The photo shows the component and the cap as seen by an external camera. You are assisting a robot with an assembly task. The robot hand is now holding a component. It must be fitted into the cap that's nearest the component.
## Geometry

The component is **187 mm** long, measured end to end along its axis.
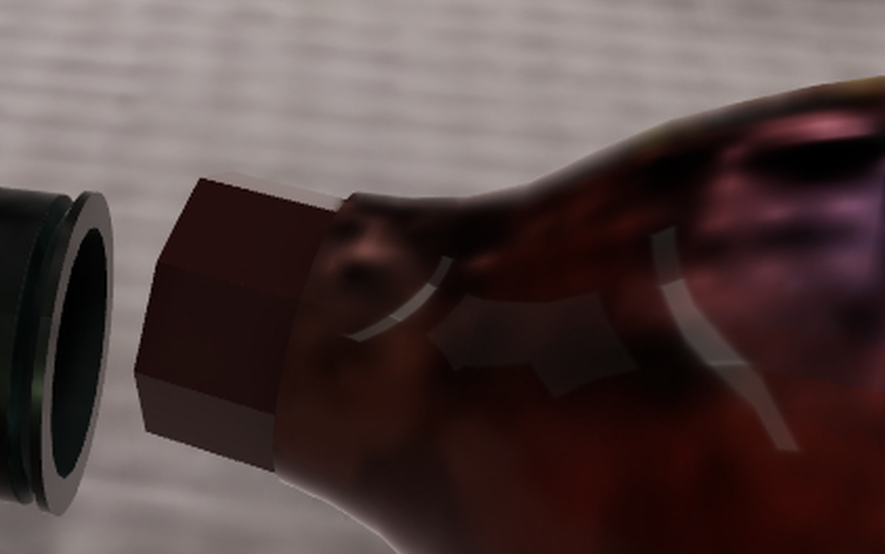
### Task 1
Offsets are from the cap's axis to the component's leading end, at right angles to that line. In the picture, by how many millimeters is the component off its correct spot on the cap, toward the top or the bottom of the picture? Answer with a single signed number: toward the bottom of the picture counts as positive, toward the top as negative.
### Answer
-5.8 mm
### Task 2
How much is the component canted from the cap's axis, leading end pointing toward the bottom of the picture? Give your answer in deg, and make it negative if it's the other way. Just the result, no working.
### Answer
-8.5
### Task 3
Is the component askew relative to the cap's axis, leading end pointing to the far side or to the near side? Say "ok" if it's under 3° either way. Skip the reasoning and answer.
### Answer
far side
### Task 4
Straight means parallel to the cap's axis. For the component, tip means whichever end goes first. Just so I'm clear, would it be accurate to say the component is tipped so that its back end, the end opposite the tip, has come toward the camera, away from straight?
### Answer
Yes
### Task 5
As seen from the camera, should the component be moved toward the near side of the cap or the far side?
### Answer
far
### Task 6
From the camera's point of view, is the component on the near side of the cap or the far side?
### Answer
The near side.
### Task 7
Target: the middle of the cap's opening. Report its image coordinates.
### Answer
[81, 351]
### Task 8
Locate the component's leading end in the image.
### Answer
[189, 298]
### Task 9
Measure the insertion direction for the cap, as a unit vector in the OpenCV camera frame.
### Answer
[-0.97, -0.10, 0.20]
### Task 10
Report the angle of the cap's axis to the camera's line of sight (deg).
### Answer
79.4°
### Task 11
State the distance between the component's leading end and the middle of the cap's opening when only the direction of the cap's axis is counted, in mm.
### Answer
10.1 mm
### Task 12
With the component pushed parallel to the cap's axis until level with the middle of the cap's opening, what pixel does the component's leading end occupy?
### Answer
[75, 285]
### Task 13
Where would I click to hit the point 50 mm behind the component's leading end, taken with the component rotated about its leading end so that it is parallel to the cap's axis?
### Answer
[806, 372]
